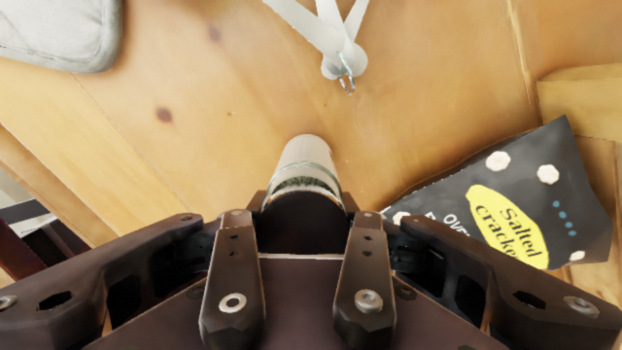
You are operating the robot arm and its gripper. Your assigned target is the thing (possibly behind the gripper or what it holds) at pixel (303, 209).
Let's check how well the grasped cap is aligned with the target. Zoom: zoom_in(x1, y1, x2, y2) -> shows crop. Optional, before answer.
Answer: zoom_in(260, 140, 410, 290)
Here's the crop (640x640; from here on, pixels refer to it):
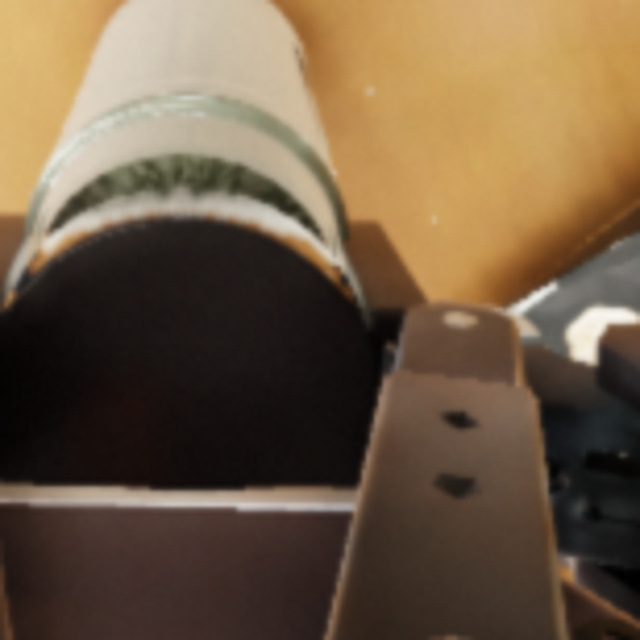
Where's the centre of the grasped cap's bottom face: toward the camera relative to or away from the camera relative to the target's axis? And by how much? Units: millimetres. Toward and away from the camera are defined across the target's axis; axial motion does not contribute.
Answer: away, 6.3 mm
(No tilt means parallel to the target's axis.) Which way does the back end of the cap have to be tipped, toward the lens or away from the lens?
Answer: Away from the lens
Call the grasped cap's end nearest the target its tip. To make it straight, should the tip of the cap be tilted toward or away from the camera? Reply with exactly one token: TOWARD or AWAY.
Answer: TOWARD
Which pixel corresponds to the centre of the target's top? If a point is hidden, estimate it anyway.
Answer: (183, 295)
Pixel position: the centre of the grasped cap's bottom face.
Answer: (183, 363)
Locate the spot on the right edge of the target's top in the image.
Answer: (346, 304)
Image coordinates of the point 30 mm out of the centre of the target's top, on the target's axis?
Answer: (173, 455)
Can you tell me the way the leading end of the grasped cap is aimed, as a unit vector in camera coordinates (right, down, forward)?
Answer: [0.00, -0.23, 0.97]
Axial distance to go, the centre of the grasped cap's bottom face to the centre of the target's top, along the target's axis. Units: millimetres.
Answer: 5.4 mm
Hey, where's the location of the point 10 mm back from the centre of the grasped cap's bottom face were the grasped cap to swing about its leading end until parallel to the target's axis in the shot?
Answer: (180, 415)
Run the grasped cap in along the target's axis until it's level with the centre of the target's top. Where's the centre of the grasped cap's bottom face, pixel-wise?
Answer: (185, 339)
